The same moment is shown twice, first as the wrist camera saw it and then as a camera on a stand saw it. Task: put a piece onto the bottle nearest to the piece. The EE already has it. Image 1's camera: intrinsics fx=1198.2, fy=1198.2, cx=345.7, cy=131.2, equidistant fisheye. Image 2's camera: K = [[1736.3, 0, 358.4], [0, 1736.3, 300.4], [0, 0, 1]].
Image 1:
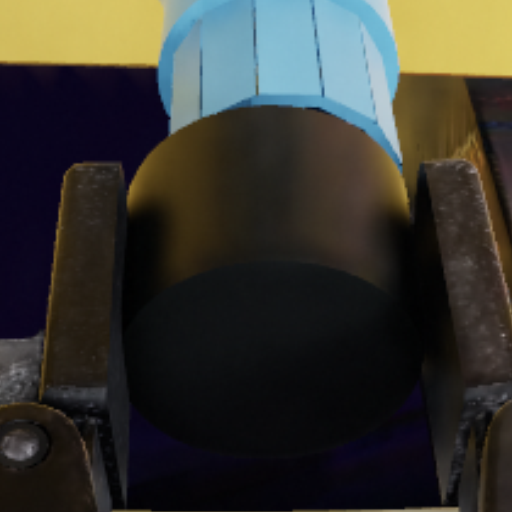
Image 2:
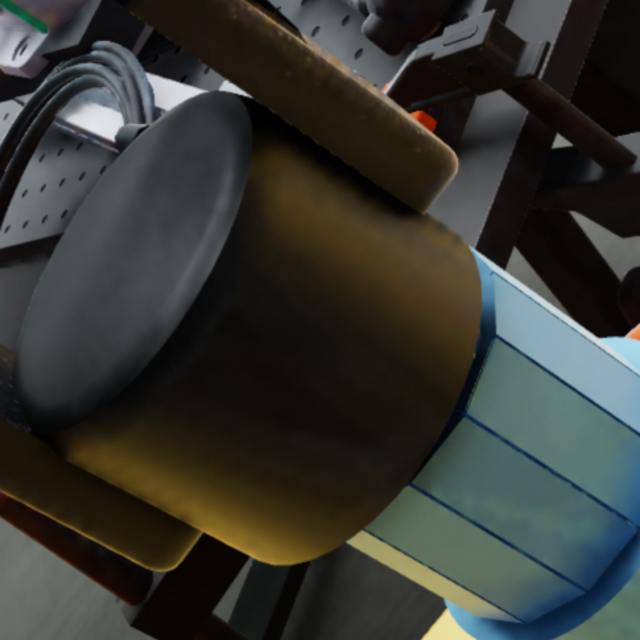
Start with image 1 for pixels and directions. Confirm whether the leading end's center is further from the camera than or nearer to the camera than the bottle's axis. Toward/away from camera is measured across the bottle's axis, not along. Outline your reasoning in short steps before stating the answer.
Image 1: leading end at x=266, y=216, bottle at x=285, y=188
Image 2: leading end at x=347, y=389, bottle at x=381, y=376
Let g be the gap along the axis, d the offset away from image 1's camera, and s the offset to the right in image 1
s ≈ -2.6 mm
In image 1 it looks 3.6 mm out along the axis: 0.65 g + 0.76 d + 0.01 s = 3.6
In image 2 it looks 2.1 mm out along the axis: 0.85 g - 0.52 d - 0.05 s = 2.1
Solving: g = 3.4 mm, d = 1.8 mm
So: Further
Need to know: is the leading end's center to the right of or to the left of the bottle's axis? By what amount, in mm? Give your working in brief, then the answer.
Leading end at x=266, y=216, bottle at x=285, y=188
Gap along the axis ≈ 3.4 mm
Pushed straight on, it lands at x=266, y=199
Its miss has a component of 19.6 px to the left
Scale that way ≈ 7.44 px/mm
Offset = 19.6 / 7.44 = 2.6 mm
So: 2.6 mm left
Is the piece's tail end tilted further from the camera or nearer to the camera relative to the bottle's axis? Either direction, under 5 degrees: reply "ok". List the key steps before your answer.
Leading end at x=266, y=216
20 mm back along its center line: x=271, y=327
If it were straight, that would be at x=273, y=327
The difference has a component of 0.2 px further from the camera
At about 5.59 px/mm, that's 0.2 / 5.59 = 0.0 mm
Its tail end leans asin(0.0 / 20) = 0° that way
So: ok
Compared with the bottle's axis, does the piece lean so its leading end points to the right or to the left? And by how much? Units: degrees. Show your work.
Leading end at x=266, y=216
20 mm back along its center line: x=271, y=327
If it were straight, that would be at x=273, y=327
The difference has a component of 1.2 px to the left
At about 8.3 px/mm, that's 1.2 / 8.3 = 0.1 mm
Its tail end leans asin(0.1 / 20) = 0° that way
So: 0 degrees
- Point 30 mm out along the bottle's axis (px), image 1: x=297, y=357
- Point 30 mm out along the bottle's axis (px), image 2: x=146, y=225
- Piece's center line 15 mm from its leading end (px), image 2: x=230, y=317
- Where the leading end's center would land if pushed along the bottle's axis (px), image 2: x=372, y=404
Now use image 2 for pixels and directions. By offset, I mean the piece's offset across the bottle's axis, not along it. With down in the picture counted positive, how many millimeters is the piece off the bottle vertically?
2.8 mm
